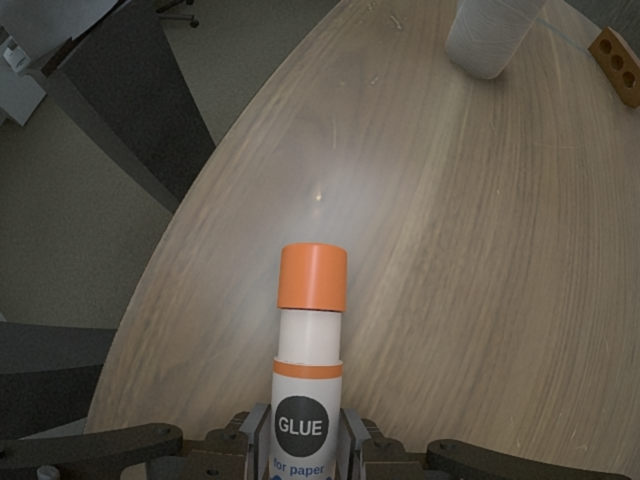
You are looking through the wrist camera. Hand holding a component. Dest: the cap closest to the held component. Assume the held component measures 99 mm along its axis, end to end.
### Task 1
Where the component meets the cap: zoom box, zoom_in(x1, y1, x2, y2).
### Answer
zoom_in(160, 220, 420, 480)
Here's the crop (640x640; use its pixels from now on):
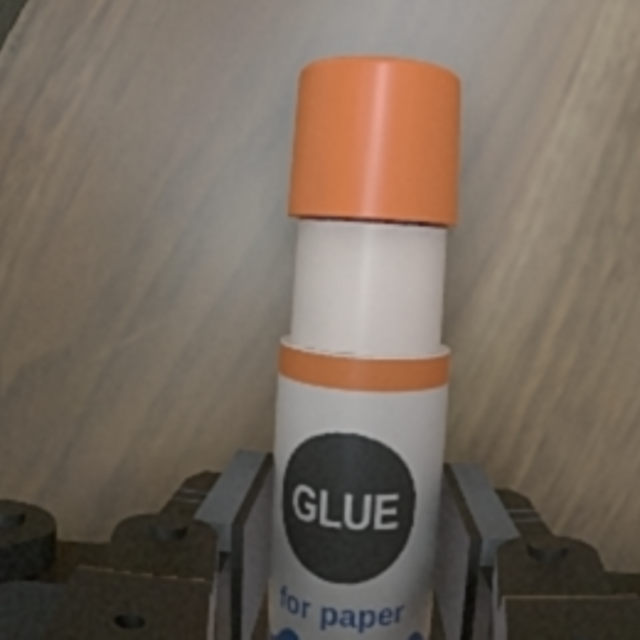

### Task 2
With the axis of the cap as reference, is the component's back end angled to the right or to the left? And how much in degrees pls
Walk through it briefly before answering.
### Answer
Leading end at (372, 225)
50 mm back along its center line: (355, 511)
If it were straight, that would be at (357, 511)
The difference has a component of 2.0 px to the left
At about 5.97 px/mm, that's 2.0 / 5.97 = 0.3 mm
Its back end leans asin(0.3 / 50) = 0° that way
=> 0°
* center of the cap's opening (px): (372, 221)
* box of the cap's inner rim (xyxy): [296, 216, 449, 226]
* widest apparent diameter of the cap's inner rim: 153 px
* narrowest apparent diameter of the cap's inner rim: 5 px
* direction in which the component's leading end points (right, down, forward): [0.06, -0.96, 0.27]
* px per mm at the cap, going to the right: 6.1
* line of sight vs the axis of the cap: 88°

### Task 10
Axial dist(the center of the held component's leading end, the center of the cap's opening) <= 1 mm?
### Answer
yes
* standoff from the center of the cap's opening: 0.6 mm
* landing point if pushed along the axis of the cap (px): (372, 222)
